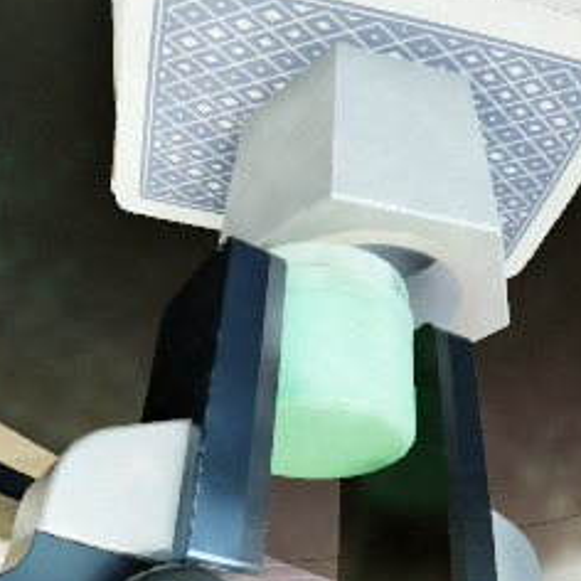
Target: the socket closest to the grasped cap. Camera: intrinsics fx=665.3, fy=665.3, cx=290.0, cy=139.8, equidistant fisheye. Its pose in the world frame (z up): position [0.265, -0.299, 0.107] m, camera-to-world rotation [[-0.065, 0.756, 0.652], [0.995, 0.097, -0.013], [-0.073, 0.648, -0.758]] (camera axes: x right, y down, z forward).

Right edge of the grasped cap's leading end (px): (407, 299)
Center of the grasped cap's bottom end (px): (317, 298)
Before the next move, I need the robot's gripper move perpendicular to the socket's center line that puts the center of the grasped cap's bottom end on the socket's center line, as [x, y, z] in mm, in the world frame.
[2.0, 7.7, 0.0]
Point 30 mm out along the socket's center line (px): (368, 502)
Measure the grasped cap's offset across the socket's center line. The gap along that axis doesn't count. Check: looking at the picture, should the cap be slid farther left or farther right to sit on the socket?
Farther right
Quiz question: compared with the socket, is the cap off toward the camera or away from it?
Toward it
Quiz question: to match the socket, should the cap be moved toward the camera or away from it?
Away from it
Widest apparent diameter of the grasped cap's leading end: 179 px
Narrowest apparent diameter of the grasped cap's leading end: 105 px
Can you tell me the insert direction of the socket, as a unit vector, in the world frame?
[0.00, 0.00, -1.00]
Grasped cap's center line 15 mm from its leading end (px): (313, 393)
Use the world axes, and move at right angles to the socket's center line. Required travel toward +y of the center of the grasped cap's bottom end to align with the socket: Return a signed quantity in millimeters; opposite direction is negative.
7.7
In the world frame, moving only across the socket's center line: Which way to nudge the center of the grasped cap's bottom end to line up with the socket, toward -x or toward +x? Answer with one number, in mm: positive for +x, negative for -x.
2.0
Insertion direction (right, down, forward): [0.07, -0.65, 0.76]
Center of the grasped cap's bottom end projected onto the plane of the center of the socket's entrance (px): (318, 290)
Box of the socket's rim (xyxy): [277, 243, 462, 351]
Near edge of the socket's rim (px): (374, 243)
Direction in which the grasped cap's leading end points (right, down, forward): [0.06, -0.65, 0.76]
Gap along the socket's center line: 1.4 mm
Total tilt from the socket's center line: 1°
